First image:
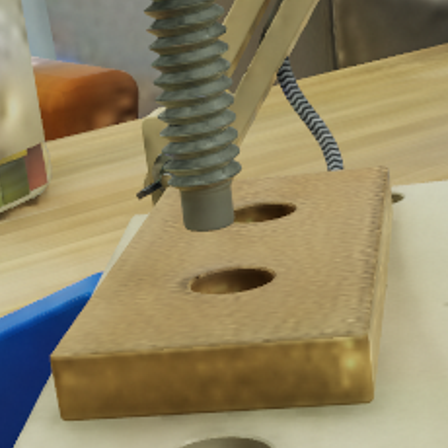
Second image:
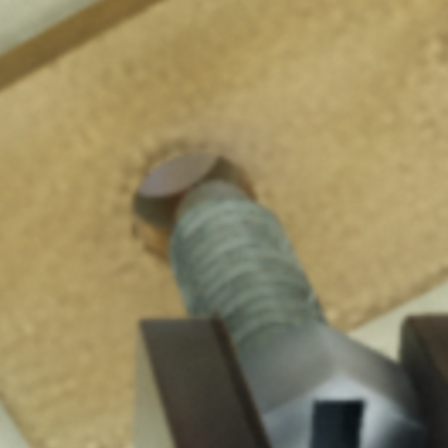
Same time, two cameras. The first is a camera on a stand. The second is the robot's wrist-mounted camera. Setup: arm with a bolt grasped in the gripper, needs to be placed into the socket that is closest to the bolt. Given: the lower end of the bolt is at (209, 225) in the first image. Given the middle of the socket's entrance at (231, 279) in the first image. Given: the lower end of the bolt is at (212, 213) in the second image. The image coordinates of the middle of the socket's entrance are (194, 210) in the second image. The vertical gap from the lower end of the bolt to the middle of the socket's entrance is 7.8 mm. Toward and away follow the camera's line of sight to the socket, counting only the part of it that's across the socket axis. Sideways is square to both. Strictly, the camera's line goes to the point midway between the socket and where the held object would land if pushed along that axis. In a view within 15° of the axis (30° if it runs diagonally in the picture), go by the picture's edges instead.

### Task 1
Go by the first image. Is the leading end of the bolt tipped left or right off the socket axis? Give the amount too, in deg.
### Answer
0.8° left
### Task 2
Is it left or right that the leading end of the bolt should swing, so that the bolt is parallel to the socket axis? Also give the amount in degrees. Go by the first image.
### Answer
0.8° right
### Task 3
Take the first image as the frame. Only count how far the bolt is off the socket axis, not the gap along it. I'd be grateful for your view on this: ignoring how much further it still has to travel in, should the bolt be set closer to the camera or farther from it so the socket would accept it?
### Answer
closer
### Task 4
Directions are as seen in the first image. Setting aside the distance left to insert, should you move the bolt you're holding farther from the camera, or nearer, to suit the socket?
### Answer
Nearer
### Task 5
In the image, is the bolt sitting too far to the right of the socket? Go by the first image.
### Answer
No
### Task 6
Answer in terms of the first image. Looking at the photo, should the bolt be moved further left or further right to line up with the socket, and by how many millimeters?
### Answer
Further right, 2 mm
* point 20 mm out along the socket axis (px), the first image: (214, 143)
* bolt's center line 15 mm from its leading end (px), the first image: (197, 123)
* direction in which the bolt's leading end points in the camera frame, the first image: [0.13, 0.92, 0.36]
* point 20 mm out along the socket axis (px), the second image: (230, 298)
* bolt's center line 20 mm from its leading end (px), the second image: (252, 308)
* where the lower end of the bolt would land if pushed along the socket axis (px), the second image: (199, 182)
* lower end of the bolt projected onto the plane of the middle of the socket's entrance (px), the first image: (216, 277)
